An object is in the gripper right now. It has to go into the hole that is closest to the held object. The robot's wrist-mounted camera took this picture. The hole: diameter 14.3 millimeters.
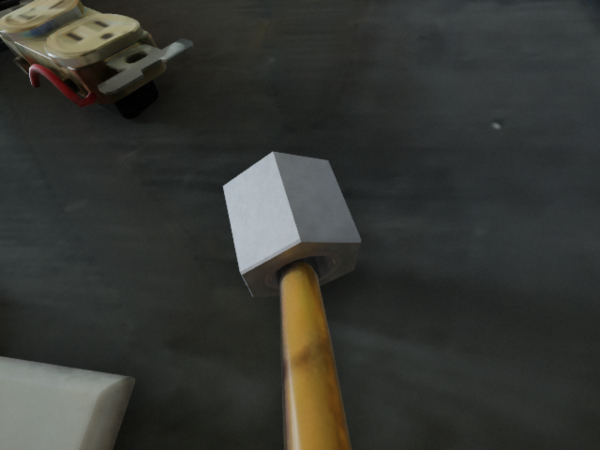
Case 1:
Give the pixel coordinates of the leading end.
(298, 272)
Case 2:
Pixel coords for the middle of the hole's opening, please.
(303, 272)
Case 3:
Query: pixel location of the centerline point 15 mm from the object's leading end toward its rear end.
(305, 339)
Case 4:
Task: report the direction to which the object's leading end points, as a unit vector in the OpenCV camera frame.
[-0.09, -0.66, 0.74]
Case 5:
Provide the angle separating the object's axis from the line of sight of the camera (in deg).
50
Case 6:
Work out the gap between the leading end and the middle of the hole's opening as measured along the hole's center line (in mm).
1.3
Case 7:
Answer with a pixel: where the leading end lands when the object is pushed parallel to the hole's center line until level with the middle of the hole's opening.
(296, 266)
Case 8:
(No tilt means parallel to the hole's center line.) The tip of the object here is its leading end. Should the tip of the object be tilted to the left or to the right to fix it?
The tip should be tilted to the left.
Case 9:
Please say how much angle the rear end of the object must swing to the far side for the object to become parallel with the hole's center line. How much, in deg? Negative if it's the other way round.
+19
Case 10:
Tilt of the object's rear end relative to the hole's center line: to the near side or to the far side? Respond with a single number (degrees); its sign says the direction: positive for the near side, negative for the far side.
+19
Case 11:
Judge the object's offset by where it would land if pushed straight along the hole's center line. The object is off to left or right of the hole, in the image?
Left
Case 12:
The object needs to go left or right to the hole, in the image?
Right
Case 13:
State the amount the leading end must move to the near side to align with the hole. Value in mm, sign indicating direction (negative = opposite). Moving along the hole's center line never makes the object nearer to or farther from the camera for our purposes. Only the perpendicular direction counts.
-4.0
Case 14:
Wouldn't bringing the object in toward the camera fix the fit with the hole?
No
